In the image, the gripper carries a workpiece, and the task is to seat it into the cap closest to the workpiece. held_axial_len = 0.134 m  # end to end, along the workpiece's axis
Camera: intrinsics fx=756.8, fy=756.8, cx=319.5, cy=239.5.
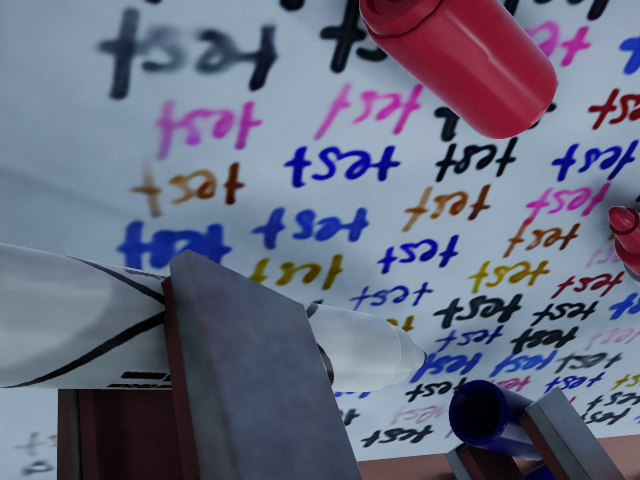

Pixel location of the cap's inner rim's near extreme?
[499, 421]
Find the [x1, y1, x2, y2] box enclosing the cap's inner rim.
[452, 384, 500, 439]
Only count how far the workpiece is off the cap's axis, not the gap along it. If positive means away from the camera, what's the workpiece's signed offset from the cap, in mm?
+4.5 mm
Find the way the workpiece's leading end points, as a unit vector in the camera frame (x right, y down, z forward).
[0.55, 0.17, 0.82]
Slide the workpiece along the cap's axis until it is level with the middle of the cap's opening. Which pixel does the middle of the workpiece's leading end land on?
[471, 377]
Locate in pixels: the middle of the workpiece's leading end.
[425, 358]
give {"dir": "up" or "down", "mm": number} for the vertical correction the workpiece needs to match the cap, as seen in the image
{"dir": "down", "mm": 7.6}
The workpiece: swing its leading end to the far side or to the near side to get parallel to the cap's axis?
Near side
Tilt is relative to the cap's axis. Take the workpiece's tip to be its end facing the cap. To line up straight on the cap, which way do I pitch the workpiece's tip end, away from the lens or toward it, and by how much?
Toward the lens, 10.4°
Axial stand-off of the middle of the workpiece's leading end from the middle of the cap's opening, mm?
21.4 mm
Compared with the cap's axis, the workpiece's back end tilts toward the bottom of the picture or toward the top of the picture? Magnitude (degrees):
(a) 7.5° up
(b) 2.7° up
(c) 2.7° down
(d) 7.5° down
d
